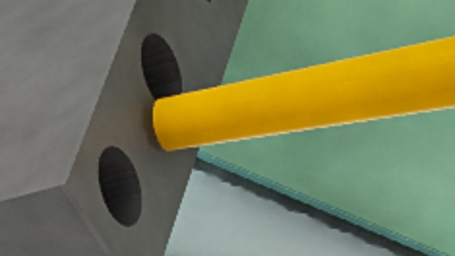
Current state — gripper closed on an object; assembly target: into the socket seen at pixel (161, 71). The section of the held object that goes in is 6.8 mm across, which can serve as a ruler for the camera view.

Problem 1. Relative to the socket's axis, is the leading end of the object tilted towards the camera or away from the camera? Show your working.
Leading end at [164, 124]
20 mm back along its center line: [321, 96]
If it were straight, that would be at [313, 83]
The difference has a component of 5.2 px away from the camera
At about 3.59 px/mm, that's 5.2 / 3.59 = 1.4 mm
Its rear end leans asin(1.4 / 20) = 4° that way, so its leading end points towards the camera
Answer: Towards

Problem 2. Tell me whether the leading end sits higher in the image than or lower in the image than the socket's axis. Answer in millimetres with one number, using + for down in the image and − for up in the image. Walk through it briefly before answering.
Leading end at [164, 124], socket at [161, 71]
Gap along the axis ≈ 1.4 mm
Pushed straight in, it lands at [154, 127]
Its miss has a component of 51.9 px down in the image
Scale that way ≈ 8.34 px/mm
Offset = 51.9 / 8.34 = 6.2 mm
Answer: 6.2

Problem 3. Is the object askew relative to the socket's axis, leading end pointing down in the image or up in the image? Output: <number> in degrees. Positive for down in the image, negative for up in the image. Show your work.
Leading end at [164, 124]
20 mm back along its center line: [321, 96]
If it were straight, that would be at [313, 83]
The difference has a component of 14.7 px down in the image
At about 8.71 px/mm, that's 14.7 / 8.71 = 1.7 mm
Its rear end leans asin(1.7 / 20) = 5° that way, so its leading end points up in the image
Answer: -5

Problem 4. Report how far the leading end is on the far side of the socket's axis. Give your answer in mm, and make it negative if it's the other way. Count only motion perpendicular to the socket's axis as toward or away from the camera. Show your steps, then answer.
Leading end at [164, 124], socket at [161, 71]
Gap along the axis ≈ 1.4 mm
Pushed straight in, it lands at [154, 127]
Its miss has a component of 22.6 px towards the camera
Scale that way ≈ 3.84 px/mm
Offset = 22.6 / 3.84 = 5.9 mm
Answer: -5.9

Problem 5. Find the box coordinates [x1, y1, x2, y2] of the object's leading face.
[152, 98, 175, 151]

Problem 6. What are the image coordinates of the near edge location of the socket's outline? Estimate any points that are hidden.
[143, 76]

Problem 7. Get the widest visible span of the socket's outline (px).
79 px

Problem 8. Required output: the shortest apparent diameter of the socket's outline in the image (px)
36 px

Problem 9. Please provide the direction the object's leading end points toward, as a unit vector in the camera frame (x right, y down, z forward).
[-0.86, 0.18, 0.48]

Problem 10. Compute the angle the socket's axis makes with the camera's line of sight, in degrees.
63°

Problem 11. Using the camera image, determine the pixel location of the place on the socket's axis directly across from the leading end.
[171, 68]
